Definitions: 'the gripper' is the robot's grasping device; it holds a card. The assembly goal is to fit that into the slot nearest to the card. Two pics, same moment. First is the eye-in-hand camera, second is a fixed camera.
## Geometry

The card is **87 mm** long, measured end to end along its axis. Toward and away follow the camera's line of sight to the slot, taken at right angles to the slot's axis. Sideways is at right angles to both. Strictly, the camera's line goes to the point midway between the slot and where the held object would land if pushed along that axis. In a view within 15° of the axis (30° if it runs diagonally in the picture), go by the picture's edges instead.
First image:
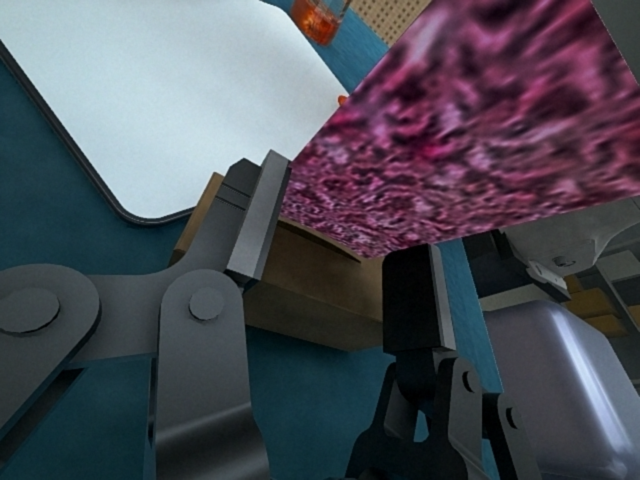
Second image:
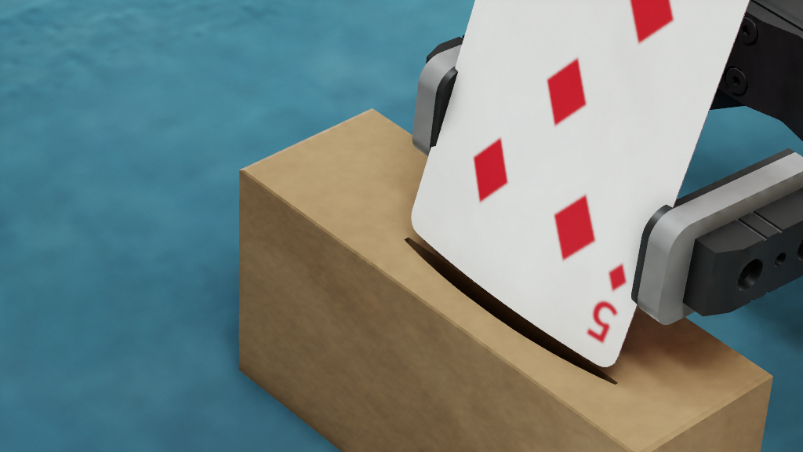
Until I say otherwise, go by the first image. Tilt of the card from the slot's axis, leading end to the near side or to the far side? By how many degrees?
Far side, 15 degrees
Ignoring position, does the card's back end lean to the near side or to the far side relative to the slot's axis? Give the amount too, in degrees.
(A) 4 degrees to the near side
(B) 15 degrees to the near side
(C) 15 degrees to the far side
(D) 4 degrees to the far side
B
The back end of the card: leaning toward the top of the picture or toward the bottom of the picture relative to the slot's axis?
Down
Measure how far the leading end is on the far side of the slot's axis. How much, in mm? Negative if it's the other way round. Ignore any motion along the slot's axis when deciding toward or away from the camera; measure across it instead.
0.2
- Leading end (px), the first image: (315, 233)
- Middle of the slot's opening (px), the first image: (310, 236)
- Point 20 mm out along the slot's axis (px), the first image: (339, 212)
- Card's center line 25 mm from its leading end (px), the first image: (351, 216)
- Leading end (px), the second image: (501, 297)
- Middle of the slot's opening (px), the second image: (501, 311)
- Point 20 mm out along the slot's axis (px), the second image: (509, 226)
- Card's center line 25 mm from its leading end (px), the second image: (541, 181)
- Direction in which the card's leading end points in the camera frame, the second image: [-0.27, 0.86, 0.43]
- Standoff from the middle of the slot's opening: 3.4 mm
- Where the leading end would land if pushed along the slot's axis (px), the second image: (500, 311)
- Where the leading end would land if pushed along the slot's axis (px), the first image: (311, 236)
